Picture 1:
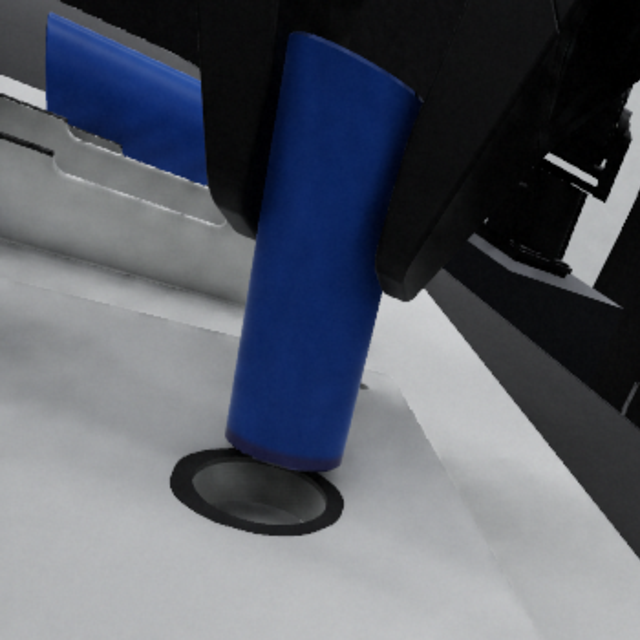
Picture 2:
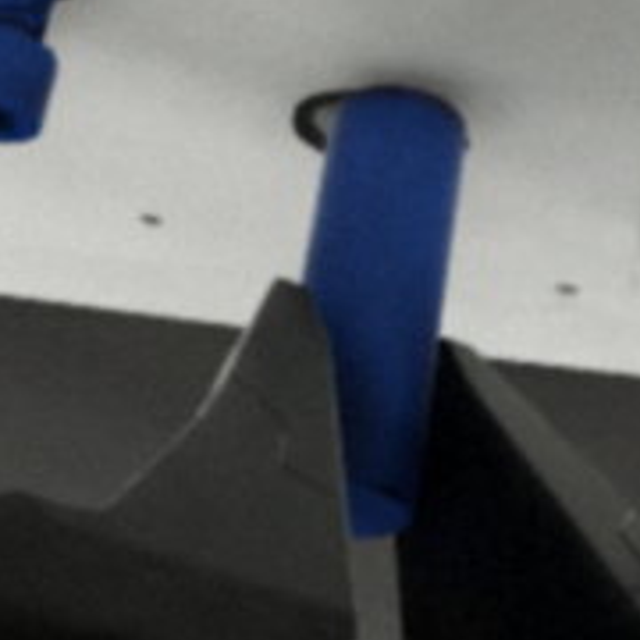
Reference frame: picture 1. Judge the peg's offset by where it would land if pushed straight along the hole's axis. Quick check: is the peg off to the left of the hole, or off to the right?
It's off to the right.
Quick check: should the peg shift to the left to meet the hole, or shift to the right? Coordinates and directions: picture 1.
It should shift to the left.
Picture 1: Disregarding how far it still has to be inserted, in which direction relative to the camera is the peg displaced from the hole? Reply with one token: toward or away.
away
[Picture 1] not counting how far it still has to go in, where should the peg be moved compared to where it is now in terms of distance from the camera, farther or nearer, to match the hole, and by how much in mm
nearer, 8.4 mm
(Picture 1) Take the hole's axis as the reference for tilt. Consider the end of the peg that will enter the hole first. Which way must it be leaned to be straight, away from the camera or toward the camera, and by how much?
Away from the camera, 9°
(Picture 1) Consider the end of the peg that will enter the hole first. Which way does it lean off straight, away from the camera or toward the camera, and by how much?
Toward the camera, 9°
